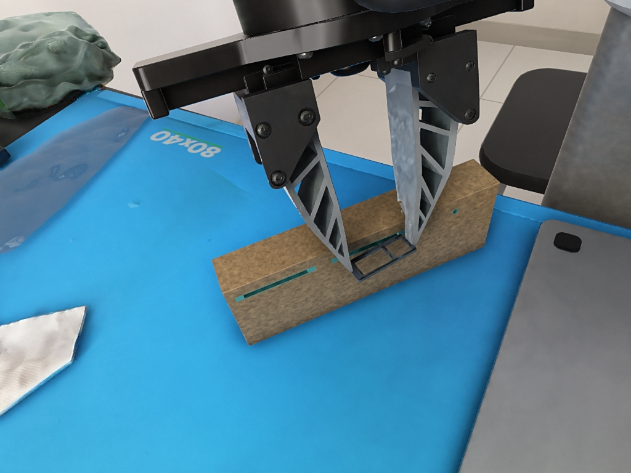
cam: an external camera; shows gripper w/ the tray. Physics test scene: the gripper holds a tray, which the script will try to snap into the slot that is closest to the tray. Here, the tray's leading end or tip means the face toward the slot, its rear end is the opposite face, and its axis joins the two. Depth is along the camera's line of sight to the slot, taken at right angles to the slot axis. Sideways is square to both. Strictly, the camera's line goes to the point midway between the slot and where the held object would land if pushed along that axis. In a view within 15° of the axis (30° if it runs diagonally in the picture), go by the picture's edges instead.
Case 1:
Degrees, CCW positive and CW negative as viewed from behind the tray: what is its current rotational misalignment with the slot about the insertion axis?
8°
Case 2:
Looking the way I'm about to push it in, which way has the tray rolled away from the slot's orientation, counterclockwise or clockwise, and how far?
Counterclockwise, 8°.
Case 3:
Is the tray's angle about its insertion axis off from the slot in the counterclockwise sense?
Yes.
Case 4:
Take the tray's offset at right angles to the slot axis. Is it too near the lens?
Yes
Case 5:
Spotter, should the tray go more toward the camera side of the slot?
No
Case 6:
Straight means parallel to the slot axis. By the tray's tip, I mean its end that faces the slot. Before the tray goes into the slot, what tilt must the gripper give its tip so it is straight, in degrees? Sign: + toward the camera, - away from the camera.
+9°
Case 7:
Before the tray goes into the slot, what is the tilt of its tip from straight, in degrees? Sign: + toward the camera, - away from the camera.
-9°
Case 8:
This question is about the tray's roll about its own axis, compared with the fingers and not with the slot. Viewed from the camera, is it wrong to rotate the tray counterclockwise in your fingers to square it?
Yes
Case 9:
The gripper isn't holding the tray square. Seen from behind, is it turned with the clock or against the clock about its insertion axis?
It's turned against the clock.
